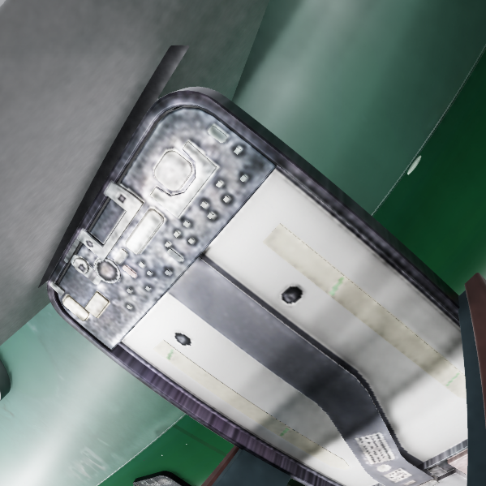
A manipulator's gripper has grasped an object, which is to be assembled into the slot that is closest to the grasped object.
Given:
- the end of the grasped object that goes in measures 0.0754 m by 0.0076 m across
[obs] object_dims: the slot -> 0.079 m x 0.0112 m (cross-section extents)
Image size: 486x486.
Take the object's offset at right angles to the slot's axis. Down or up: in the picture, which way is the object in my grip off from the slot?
down
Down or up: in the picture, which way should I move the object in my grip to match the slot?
up
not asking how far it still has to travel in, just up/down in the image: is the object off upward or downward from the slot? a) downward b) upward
a
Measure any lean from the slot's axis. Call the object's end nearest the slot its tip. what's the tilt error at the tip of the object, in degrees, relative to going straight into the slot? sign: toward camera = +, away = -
+1.8°
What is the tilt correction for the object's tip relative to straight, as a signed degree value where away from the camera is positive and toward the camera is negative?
+1.8°
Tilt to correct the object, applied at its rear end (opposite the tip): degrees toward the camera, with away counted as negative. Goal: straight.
1.8°
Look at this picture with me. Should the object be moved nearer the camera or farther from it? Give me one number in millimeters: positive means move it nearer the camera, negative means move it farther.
-3.4 mm
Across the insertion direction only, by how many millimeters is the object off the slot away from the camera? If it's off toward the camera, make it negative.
-3.4 mm
